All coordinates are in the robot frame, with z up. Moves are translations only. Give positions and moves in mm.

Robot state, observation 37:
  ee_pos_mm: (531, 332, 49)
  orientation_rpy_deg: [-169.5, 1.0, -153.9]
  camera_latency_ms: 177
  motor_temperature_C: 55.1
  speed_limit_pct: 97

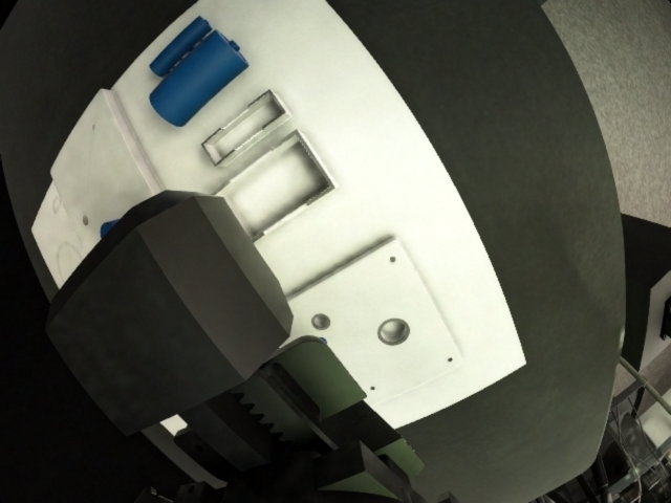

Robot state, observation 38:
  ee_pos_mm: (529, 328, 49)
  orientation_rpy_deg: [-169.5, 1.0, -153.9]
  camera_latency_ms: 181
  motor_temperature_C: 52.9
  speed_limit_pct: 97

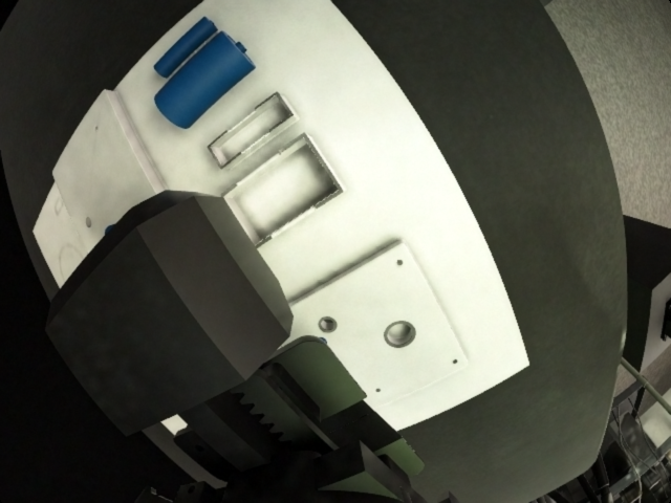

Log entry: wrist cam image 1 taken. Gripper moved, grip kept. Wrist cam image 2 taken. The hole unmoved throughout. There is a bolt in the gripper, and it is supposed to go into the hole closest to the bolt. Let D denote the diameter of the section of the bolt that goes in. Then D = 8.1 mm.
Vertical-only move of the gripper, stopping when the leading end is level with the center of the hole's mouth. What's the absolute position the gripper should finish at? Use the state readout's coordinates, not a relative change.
(529, 328, 34)
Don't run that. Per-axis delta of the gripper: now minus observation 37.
(-2, -4, 0)
